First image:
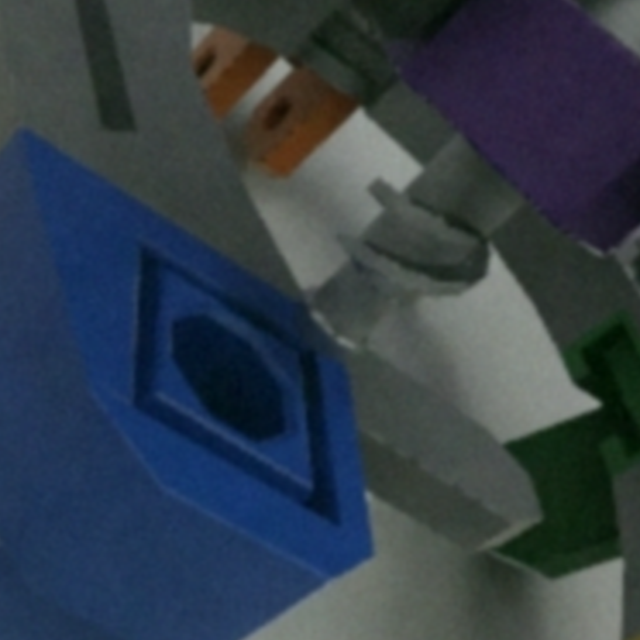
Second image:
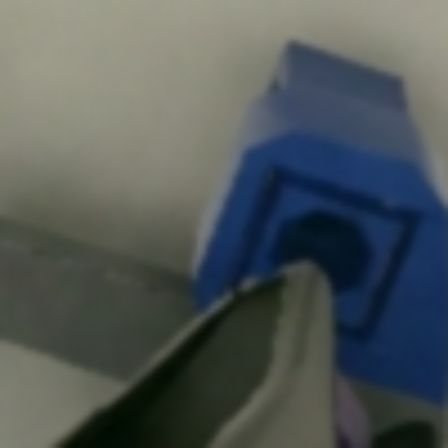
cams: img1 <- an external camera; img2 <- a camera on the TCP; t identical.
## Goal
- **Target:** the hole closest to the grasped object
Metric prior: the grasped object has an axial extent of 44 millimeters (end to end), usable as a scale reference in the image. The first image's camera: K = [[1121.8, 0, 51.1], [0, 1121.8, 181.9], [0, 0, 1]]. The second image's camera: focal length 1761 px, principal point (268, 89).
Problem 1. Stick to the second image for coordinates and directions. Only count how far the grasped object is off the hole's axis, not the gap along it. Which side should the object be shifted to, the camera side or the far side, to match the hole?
The camera side, 3 mm.

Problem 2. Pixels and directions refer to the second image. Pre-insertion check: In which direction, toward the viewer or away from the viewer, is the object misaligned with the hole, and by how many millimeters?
Away from the viewer, 3 mm

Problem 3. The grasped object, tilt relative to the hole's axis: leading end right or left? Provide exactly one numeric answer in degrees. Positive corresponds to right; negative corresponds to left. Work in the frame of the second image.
0

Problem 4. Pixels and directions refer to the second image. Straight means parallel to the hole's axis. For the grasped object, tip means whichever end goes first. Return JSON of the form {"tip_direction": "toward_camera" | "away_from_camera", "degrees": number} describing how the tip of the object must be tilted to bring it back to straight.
{"tip_direction": "away_from_camera", "degrees": 4}

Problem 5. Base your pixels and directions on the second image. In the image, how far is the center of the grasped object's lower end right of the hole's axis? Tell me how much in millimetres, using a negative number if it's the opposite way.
-8

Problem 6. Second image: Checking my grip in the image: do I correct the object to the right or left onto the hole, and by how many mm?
Right, 8 mm
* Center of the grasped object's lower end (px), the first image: (314, 338)
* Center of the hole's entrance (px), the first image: (234, 370)
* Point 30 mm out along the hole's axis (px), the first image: (522, 124)
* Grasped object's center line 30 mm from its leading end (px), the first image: (583, 78)
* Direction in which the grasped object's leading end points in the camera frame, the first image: [-0.55, 0.70, 0.46]
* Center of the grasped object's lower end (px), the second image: (258, 292)
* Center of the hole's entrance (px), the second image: (320, 258)
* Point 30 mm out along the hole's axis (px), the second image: (322, 384)
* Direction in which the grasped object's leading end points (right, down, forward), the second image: [0.01, -0.44, 0.90]
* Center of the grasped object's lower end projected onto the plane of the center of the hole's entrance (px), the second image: (259, 279)
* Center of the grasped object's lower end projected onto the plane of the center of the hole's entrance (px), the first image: (287, 360)
